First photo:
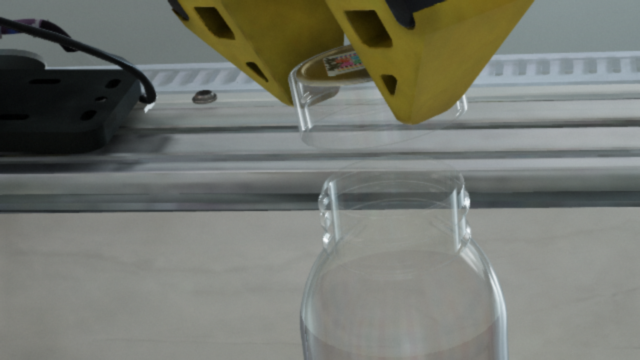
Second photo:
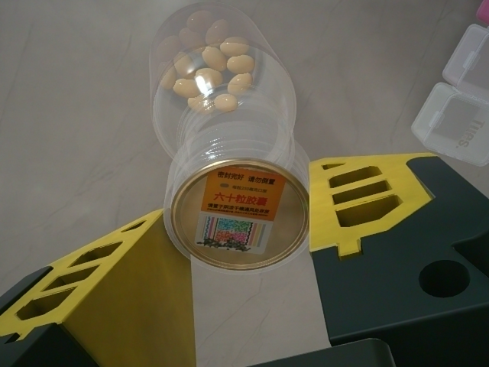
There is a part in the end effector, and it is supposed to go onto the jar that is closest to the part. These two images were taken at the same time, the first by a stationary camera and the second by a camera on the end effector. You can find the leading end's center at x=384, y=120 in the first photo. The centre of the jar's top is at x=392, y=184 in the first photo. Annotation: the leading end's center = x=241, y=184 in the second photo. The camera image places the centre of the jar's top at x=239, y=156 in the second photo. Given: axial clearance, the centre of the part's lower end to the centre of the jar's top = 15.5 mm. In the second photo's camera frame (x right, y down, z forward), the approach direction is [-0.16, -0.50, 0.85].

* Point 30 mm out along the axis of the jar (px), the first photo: x=382, y=63
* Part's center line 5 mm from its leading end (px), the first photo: x=379, y=99
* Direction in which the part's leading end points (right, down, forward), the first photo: [0.21, 0.93, 0.32]
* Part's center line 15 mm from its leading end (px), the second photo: x=241, y=219
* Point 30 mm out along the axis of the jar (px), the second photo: x=258, y=213
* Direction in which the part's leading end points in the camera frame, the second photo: [-0.02, -0.57, 0.82]
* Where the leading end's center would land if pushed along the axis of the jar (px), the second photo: x=232, y=157
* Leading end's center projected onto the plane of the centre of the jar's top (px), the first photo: x=388, y=181
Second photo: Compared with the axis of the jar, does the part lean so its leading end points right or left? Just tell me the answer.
Right
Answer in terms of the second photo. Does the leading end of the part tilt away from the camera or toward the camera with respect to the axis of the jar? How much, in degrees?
Toward, 2°
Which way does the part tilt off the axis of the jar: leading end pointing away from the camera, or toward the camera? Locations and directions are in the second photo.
Toward
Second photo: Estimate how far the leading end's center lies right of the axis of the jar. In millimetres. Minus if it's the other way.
-2
